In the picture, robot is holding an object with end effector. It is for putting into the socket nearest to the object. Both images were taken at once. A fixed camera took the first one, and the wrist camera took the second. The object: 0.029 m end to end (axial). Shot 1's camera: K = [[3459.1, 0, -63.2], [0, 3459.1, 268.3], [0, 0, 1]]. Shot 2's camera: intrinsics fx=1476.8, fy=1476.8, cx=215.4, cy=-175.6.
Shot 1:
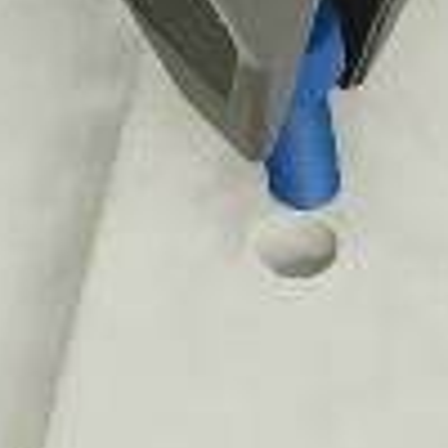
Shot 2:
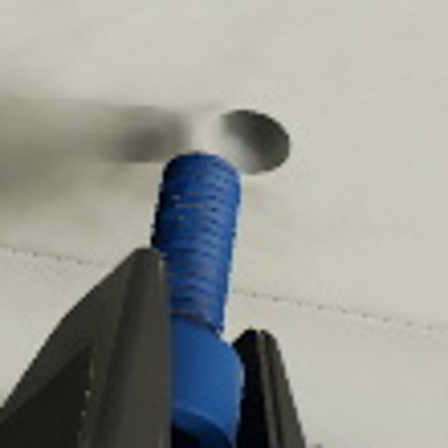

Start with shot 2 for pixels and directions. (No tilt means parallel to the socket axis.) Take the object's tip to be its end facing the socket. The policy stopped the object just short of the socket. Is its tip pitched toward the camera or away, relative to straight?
Its tip is pitched toward the camera.
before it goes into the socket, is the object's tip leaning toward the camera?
yes
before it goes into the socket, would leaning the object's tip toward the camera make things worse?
yes
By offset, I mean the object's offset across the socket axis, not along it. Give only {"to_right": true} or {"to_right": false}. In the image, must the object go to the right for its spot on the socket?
{"to_right": true}
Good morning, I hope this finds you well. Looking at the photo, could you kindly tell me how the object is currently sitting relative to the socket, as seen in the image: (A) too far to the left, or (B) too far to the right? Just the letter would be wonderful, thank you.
A
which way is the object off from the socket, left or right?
left
